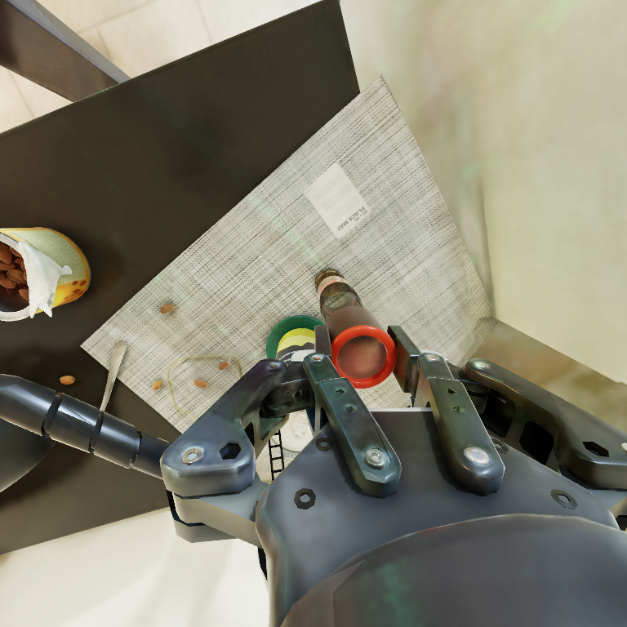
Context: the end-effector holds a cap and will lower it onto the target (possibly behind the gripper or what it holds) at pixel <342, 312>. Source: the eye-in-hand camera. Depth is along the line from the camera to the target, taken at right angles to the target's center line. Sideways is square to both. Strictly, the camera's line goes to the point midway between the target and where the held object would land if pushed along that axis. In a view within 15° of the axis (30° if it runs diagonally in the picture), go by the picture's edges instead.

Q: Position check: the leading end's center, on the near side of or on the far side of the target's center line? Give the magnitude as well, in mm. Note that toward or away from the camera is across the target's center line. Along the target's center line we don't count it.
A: 4 mm to the far side
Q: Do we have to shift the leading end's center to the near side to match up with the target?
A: yes
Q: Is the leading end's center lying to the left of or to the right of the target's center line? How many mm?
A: 0 mm
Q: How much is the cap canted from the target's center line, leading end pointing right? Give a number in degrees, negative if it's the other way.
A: +1
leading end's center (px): (351, 333)
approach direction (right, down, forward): [-0.03, -0.32, 0.95]
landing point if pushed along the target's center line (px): (344, 317)
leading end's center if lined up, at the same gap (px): (349, 328)
